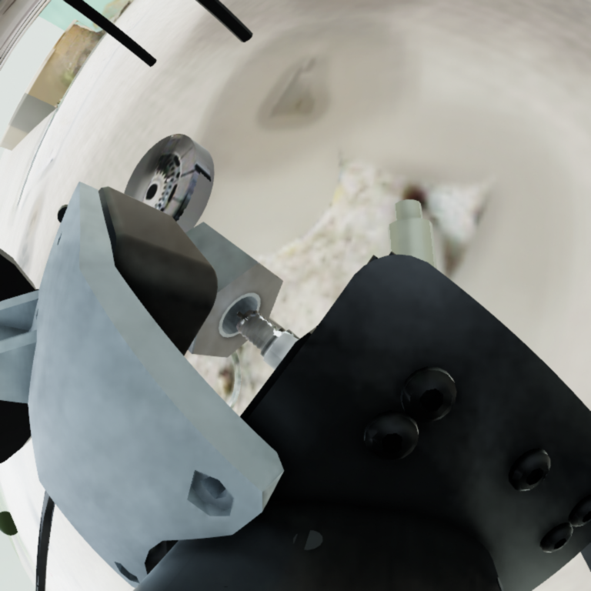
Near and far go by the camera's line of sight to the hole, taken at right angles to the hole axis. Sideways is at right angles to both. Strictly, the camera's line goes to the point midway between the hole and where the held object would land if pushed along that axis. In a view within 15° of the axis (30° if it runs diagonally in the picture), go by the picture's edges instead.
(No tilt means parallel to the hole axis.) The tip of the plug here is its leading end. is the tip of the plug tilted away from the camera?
no
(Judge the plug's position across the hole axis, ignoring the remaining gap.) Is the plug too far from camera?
No
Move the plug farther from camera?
Yes
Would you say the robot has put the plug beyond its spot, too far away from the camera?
No
